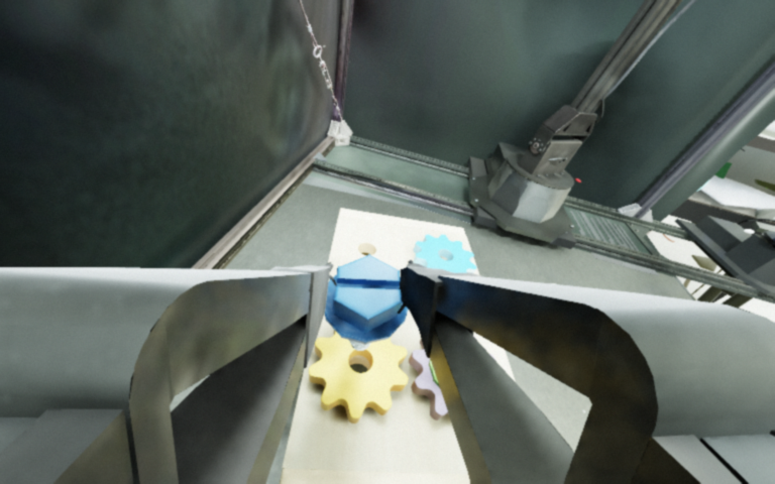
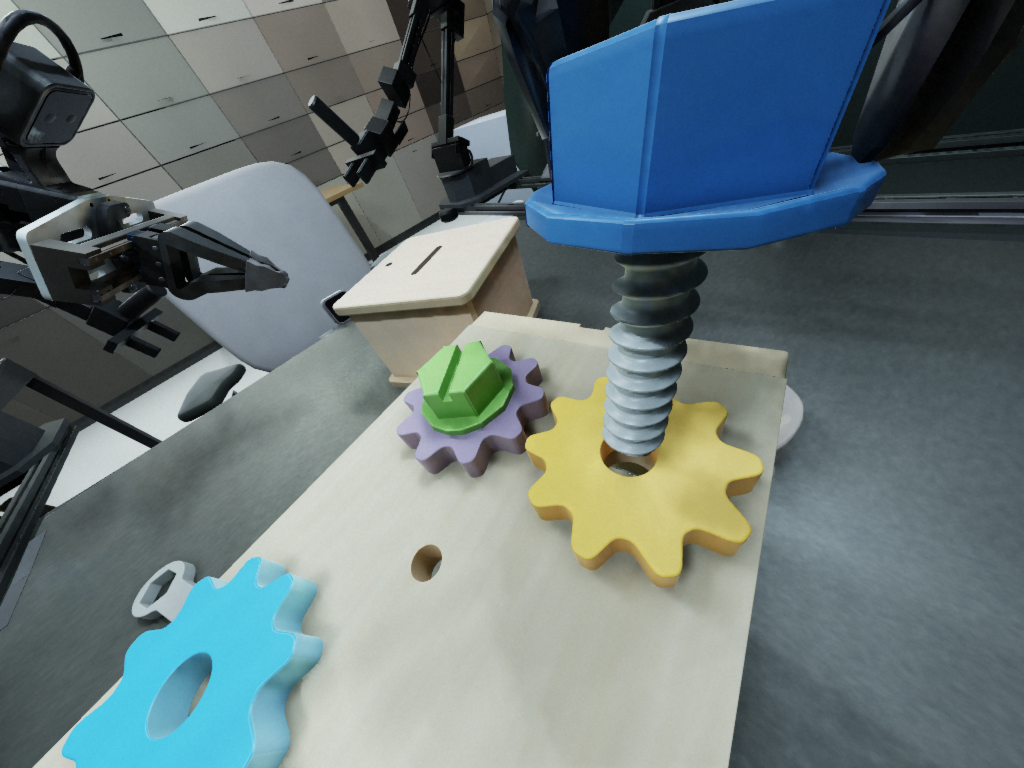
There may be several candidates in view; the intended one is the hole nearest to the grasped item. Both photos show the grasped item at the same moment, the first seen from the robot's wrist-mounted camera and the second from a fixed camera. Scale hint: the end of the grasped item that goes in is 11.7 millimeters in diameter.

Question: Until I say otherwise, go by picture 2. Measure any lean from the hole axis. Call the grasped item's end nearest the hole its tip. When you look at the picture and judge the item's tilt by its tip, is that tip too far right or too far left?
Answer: The tip is too far left.
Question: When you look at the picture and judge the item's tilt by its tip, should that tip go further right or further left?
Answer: The tip should go further right.
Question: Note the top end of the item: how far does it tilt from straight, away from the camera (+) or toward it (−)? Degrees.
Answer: 7°
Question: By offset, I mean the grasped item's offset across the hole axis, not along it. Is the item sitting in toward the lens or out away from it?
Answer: in
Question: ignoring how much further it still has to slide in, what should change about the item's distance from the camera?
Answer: make it farther
